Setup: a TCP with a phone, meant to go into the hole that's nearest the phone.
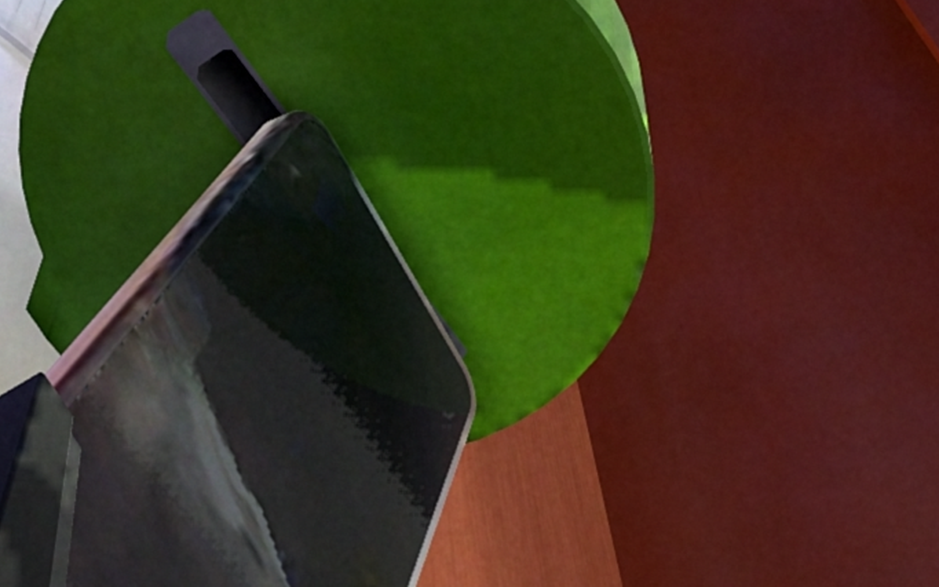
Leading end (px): (381, 255)
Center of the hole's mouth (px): (319, 201)
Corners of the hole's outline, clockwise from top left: (191, 71), (229, 45), (441, 325), (402, 345)
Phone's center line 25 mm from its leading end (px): (345, 321)
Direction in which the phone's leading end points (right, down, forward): [0.34, -0.42, 0.84]
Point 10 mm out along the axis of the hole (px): (310, 223)
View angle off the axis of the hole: 30°
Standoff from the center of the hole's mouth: 5 mm
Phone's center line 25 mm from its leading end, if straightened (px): (363, 321)
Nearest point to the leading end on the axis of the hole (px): (314, 212)
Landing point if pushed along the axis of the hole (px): (385, 243)
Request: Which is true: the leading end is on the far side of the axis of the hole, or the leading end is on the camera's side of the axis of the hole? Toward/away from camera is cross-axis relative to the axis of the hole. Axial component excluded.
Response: Far side
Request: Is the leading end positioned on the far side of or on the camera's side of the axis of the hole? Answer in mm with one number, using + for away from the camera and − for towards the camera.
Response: 4
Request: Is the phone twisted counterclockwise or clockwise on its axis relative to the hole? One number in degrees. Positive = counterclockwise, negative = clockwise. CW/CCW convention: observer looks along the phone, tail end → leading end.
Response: -6
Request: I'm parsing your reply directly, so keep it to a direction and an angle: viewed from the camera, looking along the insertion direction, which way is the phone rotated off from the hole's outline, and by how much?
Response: clockwise 6°
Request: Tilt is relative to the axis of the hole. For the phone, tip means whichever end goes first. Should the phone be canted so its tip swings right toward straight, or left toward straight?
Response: Left
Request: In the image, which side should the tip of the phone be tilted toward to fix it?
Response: Left
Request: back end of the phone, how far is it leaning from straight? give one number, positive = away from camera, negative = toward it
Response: +3°
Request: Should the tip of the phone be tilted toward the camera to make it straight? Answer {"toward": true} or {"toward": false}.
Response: {"toward": false}
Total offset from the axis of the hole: 17 mm
